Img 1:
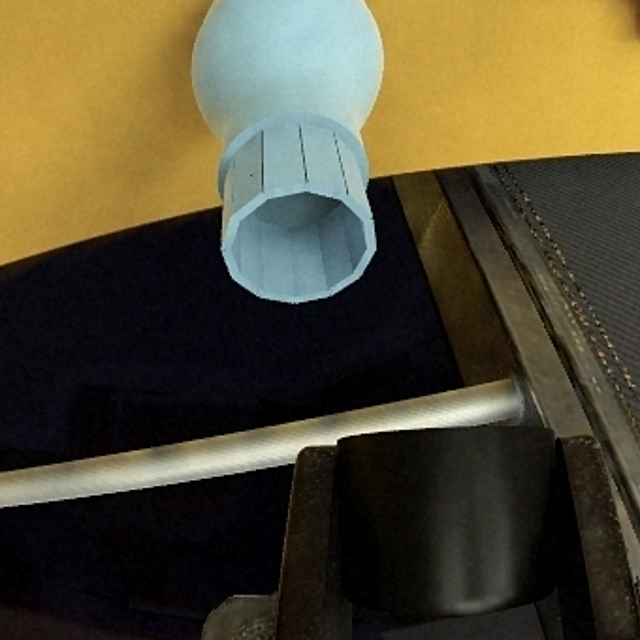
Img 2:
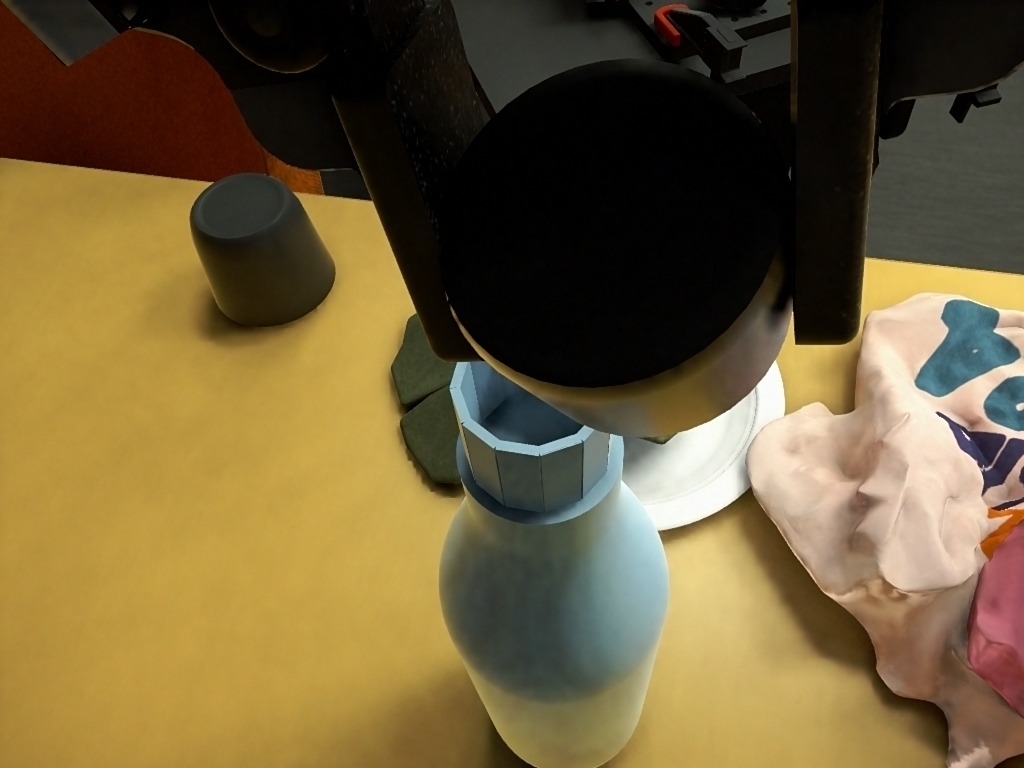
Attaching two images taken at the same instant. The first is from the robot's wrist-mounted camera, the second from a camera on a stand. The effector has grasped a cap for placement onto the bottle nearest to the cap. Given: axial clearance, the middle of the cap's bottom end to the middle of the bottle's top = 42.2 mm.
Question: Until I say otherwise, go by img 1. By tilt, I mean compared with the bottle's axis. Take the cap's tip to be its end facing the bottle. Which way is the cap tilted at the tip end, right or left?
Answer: Right
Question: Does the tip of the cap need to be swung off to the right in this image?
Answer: No.
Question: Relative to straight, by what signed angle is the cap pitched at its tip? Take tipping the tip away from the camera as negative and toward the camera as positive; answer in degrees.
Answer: +23°
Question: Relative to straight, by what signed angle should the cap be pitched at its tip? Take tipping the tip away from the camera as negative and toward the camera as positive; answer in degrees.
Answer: -23°
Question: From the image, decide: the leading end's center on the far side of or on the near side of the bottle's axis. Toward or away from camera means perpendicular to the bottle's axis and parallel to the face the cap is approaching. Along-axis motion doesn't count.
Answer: Far side
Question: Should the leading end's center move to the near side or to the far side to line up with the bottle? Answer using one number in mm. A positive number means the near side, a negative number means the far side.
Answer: +12
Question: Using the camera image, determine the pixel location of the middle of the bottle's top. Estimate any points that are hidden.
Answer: [299, 248]
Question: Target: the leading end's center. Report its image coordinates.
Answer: [445, 437]
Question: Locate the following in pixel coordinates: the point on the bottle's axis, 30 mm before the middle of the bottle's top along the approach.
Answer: [314, 365]
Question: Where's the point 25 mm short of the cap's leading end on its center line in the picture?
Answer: [451, 580]
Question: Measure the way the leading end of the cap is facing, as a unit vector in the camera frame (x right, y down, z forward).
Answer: [-0.04, -0.97, 0.24]
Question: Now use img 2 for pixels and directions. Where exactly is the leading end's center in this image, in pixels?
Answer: [644, 299]
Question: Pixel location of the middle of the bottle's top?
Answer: [533, 381]
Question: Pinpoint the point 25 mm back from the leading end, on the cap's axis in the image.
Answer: [605, 228]
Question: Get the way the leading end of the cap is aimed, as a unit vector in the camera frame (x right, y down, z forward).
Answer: [0.32, 0.19, 0.93]
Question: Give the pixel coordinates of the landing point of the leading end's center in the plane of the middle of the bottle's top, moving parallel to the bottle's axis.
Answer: [626, 449]
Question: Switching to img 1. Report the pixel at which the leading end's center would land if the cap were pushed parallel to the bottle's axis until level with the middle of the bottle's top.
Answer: [396, 271]
